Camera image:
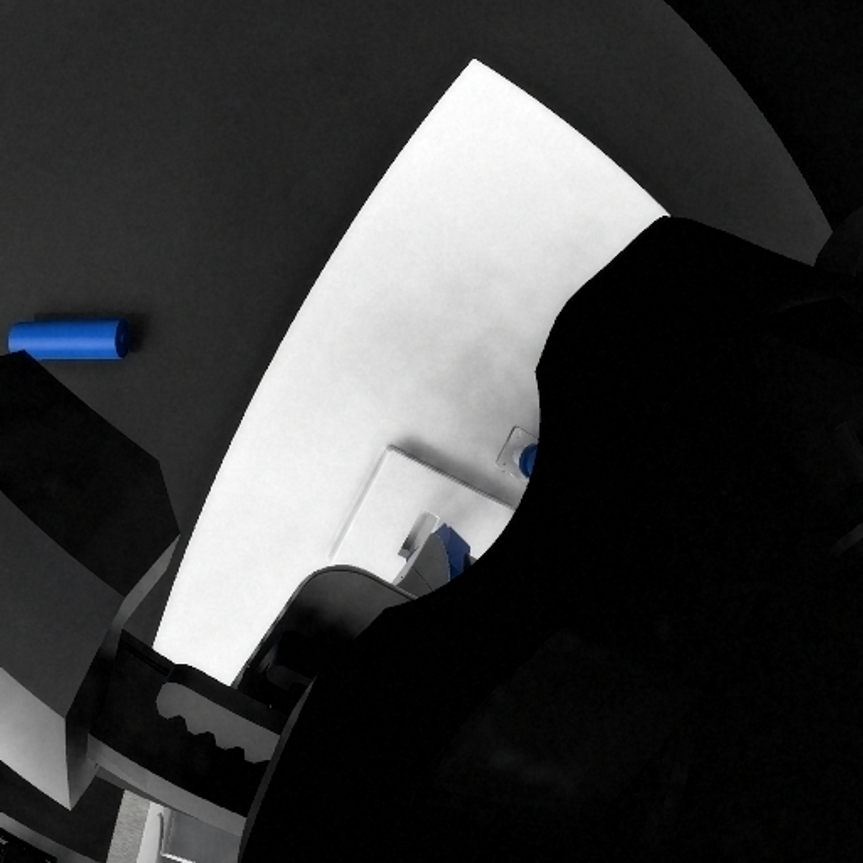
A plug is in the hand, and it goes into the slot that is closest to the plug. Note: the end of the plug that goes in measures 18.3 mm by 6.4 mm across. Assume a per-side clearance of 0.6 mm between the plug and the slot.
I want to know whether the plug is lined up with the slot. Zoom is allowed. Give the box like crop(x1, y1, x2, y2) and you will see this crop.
crop(370, 400, 540, 570)
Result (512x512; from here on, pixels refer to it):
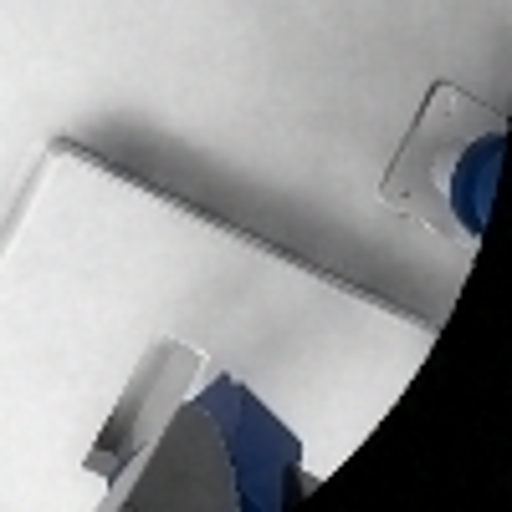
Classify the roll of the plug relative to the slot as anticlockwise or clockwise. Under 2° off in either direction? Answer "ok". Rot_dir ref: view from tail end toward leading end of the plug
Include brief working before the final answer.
Across its leading end, its midline runs from (124, 495) to (244, 388)
Matched to the slot, that would run from (144, 508) to (224, 374)
So it's rolled about 18° clockwise
=> Clockwise
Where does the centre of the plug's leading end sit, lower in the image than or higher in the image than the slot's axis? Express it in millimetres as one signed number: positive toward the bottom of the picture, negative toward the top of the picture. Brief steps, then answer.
Leading end at (184, 442), slot at (144, 411)
Gap along the axis ≈ 14.5 mm
Pushed straight in, it lands at (152, 396)
Its miss has a component of 14.4 px toward the top of the picture
Scale that way ≈ 7.49 px/mm
Offset = 14.4 / 7.49 = 1.9 mm
=> -1.9
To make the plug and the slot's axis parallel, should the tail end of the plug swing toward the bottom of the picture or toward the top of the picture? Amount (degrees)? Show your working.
Leading end at (184, 442)
10 mm back along its center line: (197, 477)
If it were straight, that would be at (209, 479)
The difference has a component of 3.6 px toward the top of the picture
At about 8.42 px/mm, that's 3.6 / 8.42 = 0.4 mm
Its tail end leans asin(0.4 / 10) = 2° that way, so its leading end points toward the bottom of the picture
=> Down, 2°
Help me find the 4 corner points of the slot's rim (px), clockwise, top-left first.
(156, 331), (209, 355), (133, 488), (80, 466)
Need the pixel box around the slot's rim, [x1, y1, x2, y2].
[80, 331, 209, 488]
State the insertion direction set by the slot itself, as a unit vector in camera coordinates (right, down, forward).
[-0.27, -0.16, 0.95]
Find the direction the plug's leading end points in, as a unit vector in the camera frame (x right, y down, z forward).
[-0.14, -0.12, 0.98]
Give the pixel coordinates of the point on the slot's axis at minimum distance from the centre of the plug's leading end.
(176, 459)
